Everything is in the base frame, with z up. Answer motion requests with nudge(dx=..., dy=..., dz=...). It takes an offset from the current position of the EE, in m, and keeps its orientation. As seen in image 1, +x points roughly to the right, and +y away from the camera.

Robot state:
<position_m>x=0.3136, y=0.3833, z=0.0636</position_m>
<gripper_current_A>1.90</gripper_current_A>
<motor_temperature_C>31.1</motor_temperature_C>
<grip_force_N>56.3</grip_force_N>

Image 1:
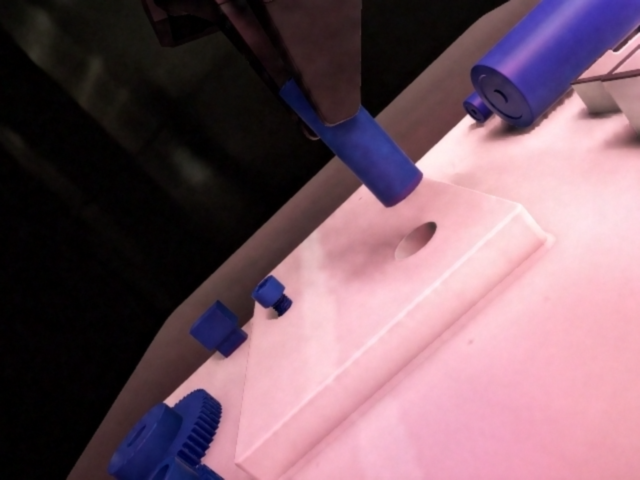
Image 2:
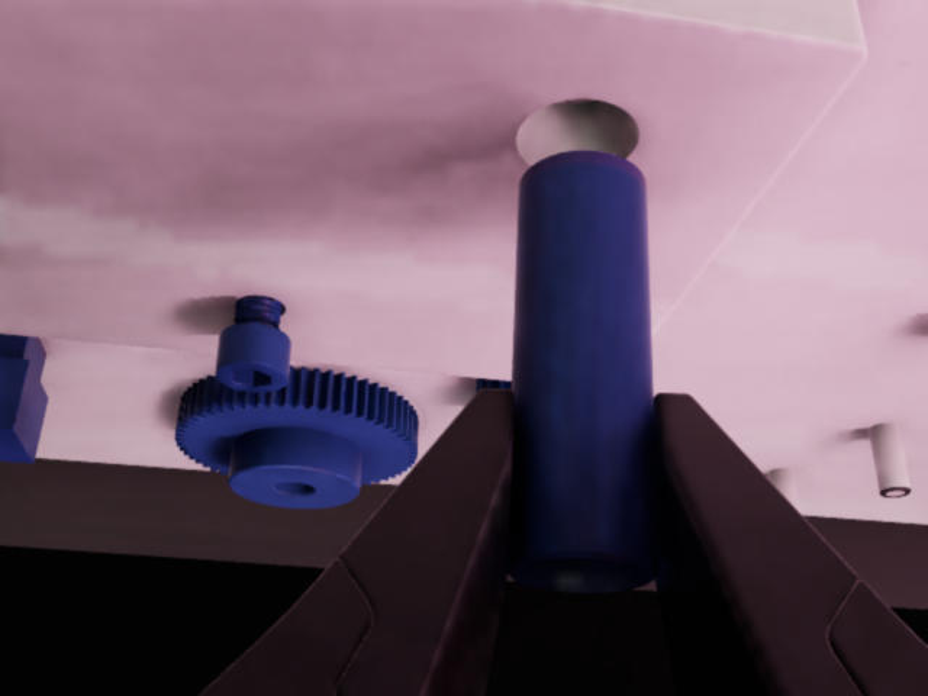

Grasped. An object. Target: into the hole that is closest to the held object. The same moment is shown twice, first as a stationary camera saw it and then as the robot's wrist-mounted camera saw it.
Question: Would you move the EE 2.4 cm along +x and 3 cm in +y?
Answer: nudge(dx=0.0240, dy=0.0300, dz=0.0000)

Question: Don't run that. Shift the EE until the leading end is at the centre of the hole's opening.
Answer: nudge(dx=-0.0077, dy=-0.0038, dz=-0.0140)
